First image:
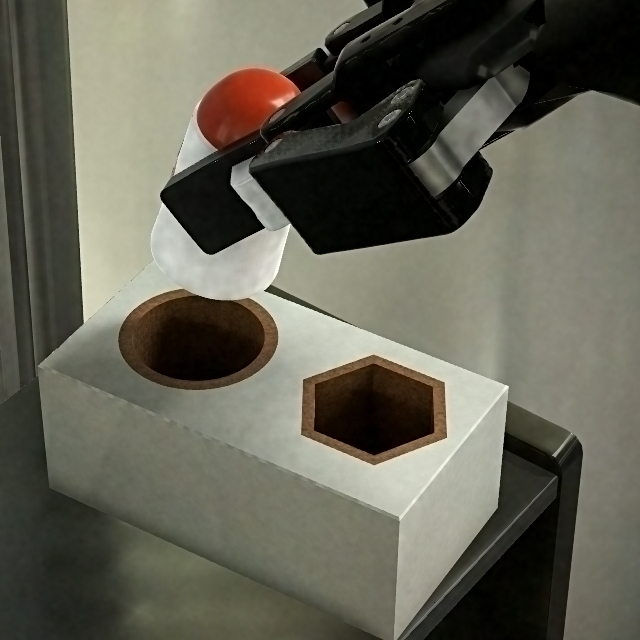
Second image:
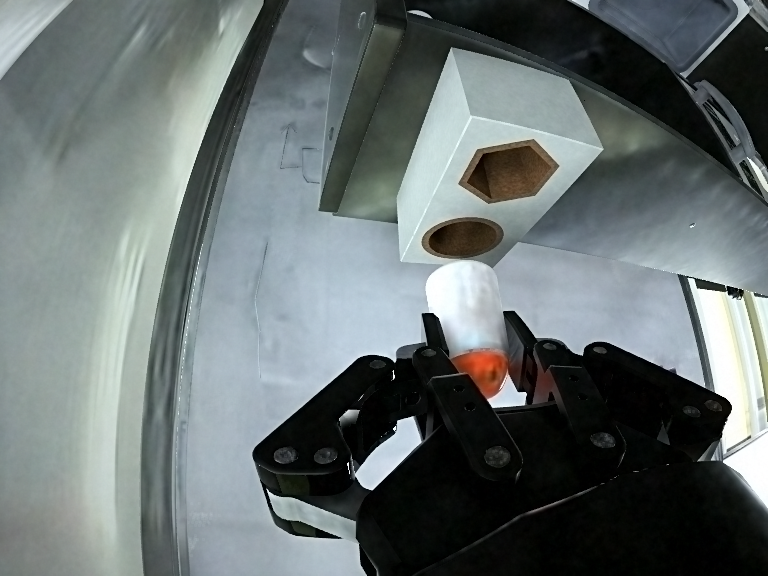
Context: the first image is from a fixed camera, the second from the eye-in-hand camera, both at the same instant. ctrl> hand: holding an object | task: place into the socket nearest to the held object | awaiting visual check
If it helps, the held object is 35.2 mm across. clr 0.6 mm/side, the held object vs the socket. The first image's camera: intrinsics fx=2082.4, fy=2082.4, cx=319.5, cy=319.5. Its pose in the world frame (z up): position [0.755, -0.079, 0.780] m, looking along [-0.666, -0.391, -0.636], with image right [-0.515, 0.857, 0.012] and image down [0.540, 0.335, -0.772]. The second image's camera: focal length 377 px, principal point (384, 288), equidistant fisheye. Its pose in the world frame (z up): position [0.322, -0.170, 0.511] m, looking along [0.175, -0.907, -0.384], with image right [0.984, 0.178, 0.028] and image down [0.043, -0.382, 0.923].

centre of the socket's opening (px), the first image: (198, 337)
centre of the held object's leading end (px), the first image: (213, 257)
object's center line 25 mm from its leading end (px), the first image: (234, 189)
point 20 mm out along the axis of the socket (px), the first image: (196, 279)
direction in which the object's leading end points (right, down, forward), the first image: [-0.26, 0.69, 0.67]
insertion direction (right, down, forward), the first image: [-0.01, 0.77, 0.64]
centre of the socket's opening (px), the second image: (462, 239)
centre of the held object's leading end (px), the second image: (460, 281)
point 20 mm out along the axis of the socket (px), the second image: (467, 274)
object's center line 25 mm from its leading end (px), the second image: (468, 325)
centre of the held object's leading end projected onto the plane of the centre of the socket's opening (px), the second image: (455, 237)
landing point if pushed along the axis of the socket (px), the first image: (215, 329)
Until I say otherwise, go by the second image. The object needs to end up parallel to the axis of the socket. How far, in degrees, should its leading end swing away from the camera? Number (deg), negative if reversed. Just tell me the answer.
-15
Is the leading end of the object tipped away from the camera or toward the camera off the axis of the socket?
away
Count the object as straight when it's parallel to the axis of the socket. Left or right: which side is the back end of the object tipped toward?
Right
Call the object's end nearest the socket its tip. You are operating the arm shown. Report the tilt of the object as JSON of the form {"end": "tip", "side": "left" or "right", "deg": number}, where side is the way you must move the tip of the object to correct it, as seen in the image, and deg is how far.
{"end": "tip", "side": "right", "deg": 3}
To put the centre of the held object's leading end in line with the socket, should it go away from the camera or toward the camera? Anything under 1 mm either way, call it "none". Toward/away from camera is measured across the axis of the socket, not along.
away
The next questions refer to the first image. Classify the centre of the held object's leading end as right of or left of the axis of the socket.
right
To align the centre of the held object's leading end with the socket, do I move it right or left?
left
